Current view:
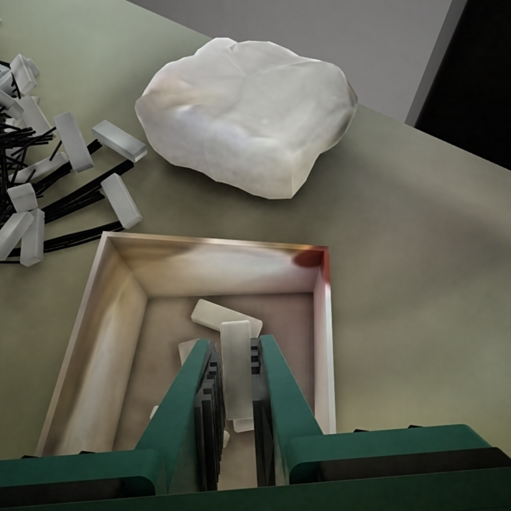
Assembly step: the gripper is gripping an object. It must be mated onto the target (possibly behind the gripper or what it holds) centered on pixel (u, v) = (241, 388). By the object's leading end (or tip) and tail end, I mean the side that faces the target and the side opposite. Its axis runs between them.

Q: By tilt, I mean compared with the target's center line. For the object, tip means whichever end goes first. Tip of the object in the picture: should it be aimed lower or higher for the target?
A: lower
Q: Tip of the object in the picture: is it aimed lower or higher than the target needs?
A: higher
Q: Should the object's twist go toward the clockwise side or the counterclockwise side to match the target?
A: counterclockwise
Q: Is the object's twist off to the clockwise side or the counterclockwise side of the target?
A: clockwise
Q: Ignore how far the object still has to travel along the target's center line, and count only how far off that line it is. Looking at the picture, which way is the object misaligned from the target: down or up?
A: Up
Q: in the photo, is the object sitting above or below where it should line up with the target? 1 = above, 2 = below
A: 1
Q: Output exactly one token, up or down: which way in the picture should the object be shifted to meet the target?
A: down
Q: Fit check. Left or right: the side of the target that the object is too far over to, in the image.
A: Right
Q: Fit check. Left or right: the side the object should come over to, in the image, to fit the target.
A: Left
